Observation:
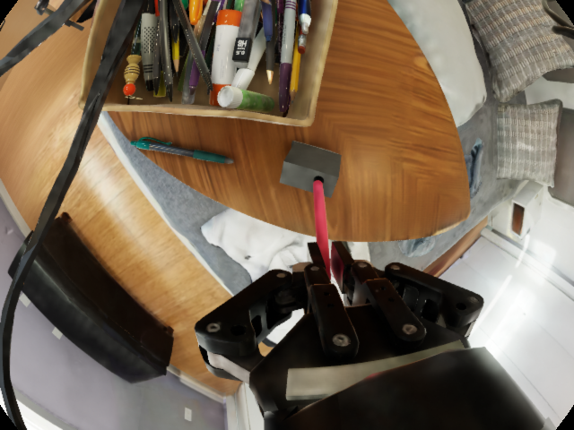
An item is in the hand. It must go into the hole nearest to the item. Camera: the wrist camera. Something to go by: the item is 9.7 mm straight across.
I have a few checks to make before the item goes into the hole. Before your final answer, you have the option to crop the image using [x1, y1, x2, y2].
[260, 130, 360, 230]
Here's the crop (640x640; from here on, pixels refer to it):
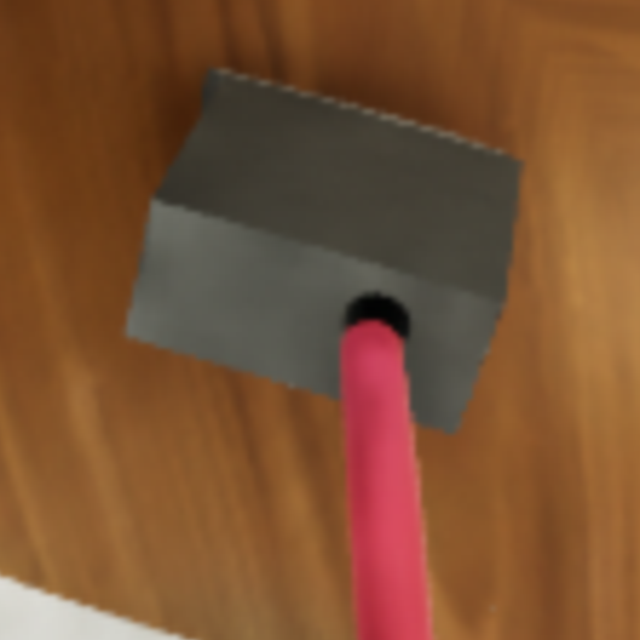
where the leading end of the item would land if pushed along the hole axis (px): (377,305)
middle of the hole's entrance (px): (376,323)
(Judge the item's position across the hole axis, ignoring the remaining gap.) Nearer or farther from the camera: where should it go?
farther
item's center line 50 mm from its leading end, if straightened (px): (310,547)
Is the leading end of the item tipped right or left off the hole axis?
left
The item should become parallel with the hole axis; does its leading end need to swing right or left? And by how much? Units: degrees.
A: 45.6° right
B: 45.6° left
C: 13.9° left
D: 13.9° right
D
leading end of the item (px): (369,335)
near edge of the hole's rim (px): (384,294)
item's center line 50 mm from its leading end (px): (392,610)
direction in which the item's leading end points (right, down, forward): [0.03, -0.78, 0.63]
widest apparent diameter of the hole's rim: 69 px
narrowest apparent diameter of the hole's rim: 57 px
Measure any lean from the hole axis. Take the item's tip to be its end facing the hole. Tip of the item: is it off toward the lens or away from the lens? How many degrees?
Toward the lens, 9.8°
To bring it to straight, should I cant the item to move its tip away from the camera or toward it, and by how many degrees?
Tip away from the camera, 9.8°
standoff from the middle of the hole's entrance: 9.1 mm
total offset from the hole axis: 3.2 mm
